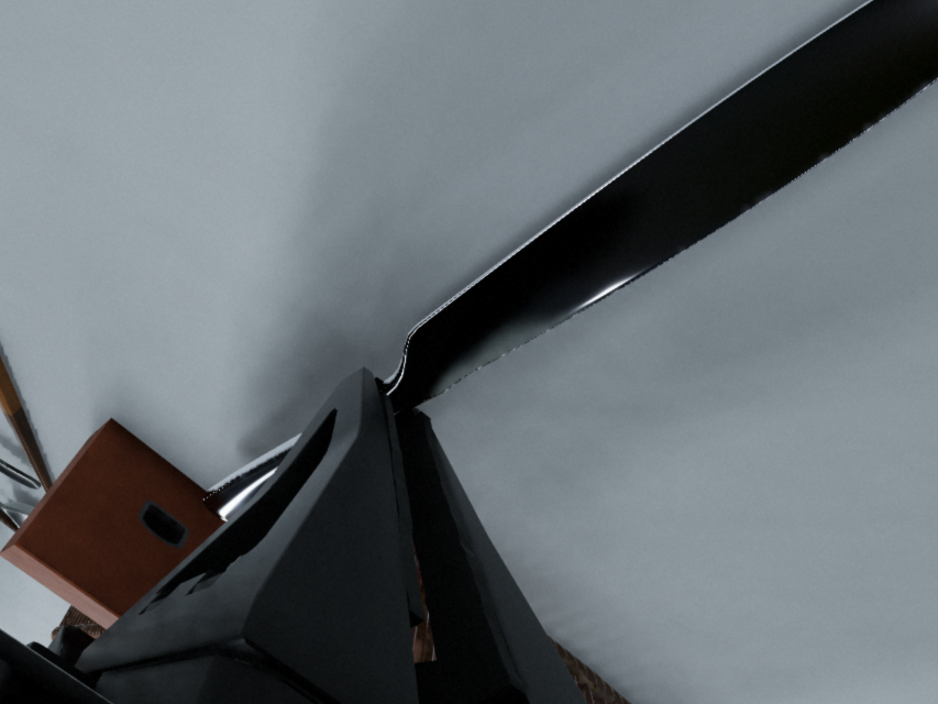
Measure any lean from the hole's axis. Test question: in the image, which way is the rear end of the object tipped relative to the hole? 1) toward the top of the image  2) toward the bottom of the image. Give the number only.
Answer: 1
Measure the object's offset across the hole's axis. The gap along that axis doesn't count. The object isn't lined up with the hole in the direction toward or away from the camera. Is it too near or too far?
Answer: Too far
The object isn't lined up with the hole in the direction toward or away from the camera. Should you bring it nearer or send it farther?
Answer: Nearer
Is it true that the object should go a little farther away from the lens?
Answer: No
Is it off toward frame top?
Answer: No
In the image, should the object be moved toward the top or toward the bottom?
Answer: Top
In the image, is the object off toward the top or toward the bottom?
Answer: Bottom
